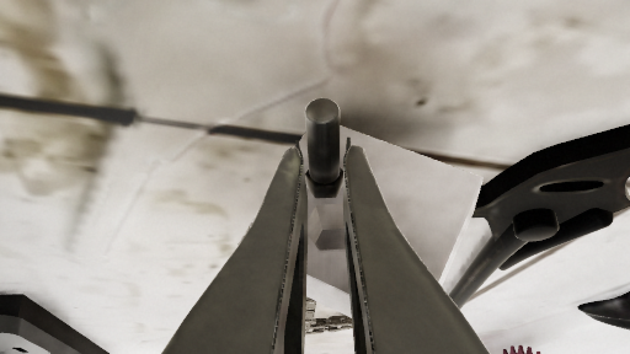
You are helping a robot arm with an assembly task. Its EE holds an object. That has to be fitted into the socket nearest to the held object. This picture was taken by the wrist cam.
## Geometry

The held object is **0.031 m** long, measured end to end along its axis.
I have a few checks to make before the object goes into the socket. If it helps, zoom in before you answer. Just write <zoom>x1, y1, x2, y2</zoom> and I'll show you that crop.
<zoom>210, 120, 410, 320</zoom>
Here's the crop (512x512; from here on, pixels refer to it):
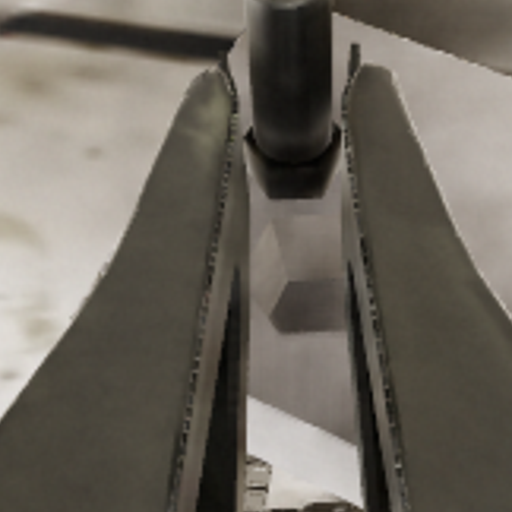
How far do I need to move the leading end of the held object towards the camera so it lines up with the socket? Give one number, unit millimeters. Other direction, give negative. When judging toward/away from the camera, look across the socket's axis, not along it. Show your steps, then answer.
Leading end at [294, 167], socket at [312, 272]
Gap along the axis ≈ 14.9 mm
Pushed straight in, it lands at [307, 225]
Its miss has a component of 46.8 px further from the camera
Scale that way ≈ 7.72 px/mm
Offset = 46.8 / 7.72 = 6.1 mm
So: 6.1
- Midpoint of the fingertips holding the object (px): [290, 105]
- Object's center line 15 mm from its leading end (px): [291, 82]
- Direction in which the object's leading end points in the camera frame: [0.04, 0.59, 0.81]
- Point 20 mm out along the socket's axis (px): [295, 195]
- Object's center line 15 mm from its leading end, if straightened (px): [279, 97]
